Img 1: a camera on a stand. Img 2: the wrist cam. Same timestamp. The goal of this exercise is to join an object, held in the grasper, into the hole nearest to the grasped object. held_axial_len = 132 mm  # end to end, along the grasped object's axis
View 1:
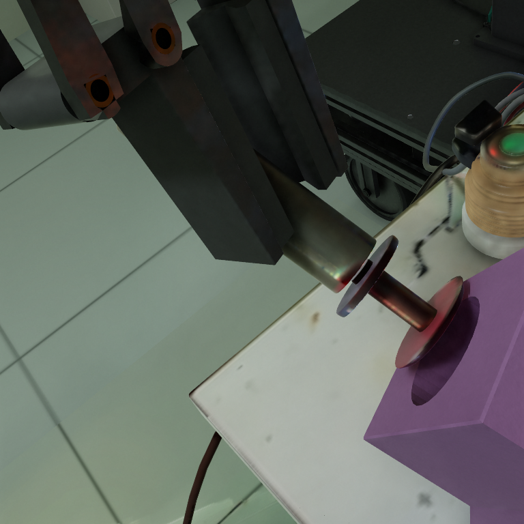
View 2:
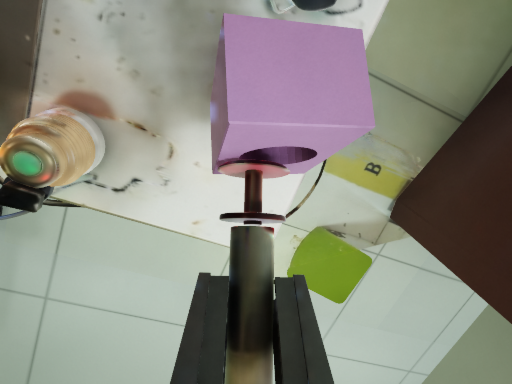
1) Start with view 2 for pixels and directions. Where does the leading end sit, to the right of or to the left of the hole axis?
left

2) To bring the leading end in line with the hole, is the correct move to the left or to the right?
right

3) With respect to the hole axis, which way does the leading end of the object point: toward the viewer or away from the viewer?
away

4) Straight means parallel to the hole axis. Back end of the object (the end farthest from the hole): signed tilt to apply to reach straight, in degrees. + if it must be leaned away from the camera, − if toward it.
2°

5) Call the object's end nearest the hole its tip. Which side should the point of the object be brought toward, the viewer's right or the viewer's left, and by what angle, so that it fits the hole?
The viewer's left, 5°

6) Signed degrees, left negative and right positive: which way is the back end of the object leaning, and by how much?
-5°

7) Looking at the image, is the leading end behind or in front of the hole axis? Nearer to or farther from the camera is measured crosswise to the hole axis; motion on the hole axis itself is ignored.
behind

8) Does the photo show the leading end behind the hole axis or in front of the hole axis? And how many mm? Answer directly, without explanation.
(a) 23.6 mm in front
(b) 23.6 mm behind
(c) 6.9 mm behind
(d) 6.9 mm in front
c
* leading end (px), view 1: (434, 325)
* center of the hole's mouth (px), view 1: (444, 349)
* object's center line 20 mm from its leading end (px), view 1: (379, 284)
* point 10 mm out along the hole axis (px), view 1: (413, 329)
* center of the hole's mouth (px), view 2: (278, 156)
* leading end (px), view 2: (254, 166)
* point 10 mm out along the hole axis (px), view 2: (279, 178)
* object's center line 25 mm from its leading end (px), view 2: (252, 220)
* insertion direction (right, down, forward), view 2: [-0.06, -0.98, 0.17]
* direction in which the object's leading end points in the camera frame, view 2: [0.02, -0.98, 0.20]
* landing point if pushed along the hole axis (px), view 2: (253, 162)
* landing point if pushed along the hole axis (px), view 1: (440, 329)
